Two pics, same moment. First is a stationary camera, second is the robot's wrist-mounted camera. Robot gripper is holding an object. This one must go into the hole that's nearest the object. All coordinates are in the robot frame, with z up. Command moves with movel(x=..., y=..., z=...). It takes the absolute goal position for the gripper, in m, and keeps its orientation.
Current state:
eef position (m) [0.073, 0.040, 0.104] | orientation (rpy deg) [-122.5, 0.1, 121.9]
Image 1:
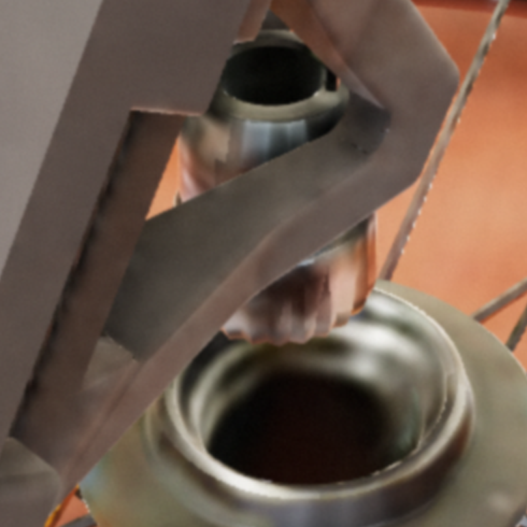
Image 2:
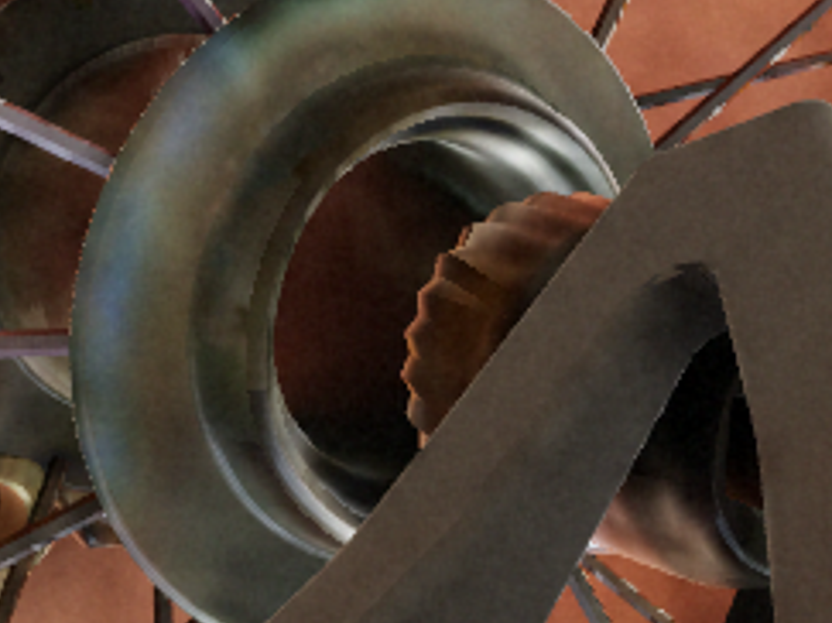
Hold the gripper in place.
movel(x=0.073, y=0.040, z=0.104)

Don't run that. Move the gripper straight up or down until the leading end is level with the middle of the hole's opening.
movel(x=0.073, y=0.040, z=0.090)
